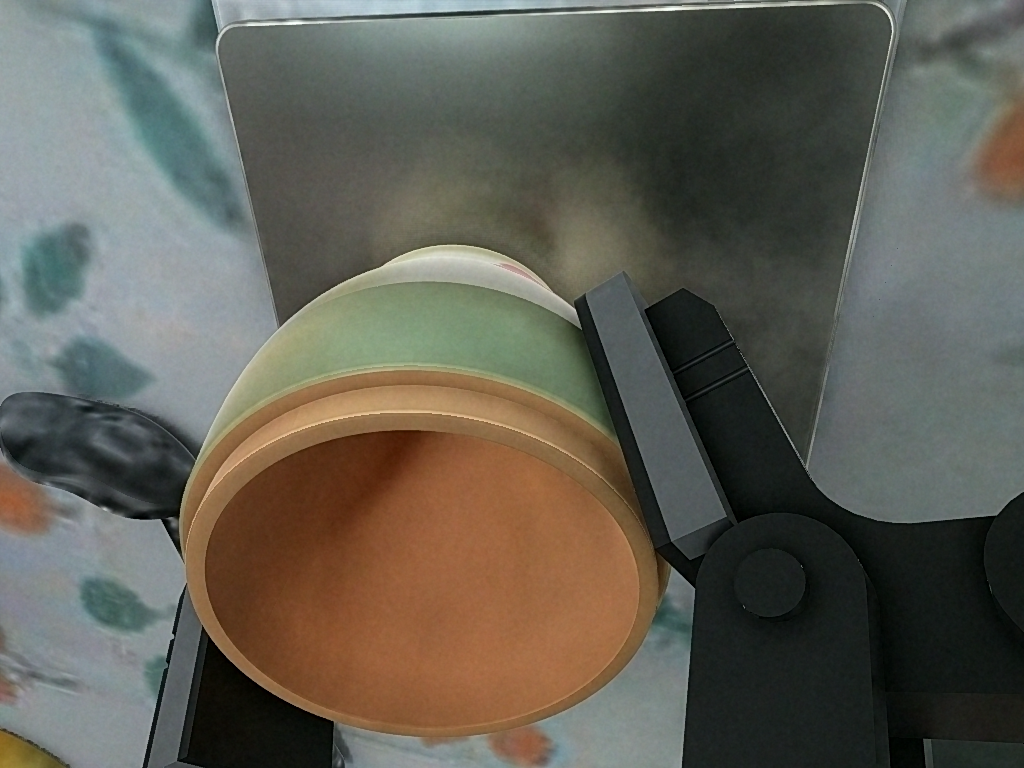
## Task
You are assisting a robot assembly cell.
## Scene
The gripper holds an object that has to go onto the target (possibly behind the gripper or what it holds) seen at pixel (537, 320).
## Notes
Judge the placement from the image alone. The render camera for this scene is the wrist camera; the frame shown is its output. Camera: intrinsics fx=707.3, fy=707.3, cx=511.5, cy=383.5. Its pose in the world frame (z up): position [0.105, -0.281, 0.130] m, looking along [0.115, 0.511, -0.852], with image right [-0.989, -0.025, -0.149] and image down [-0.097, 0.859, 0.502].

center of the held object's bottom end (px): (457, 351)
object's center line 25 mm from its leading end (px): (446, 436)
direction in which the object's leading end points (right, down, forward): [0.00, -0.54, 0.84]
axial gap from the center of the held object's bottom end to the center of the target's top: 5.8 mm
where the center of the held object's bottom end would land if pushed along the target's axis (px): (464, 336)
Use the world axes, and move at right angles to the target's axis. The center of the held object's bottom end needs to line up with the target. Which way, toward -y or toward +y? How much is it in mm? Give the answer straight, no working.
4.6 mm -y
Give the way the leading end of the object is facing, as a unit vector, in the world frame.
[0.15, -0.03, -0.99]
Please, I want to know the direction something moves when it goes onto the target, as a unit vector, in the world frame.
[0.00, 0.00, -1.00]
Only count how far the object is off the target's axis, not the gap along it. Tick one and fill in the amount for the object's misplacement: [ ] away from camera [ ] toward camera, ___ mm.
Away from camera, 8.3 mm
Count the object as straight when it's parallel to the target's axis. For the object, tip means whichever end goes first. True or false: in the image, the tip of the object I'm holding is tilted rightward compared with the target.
False
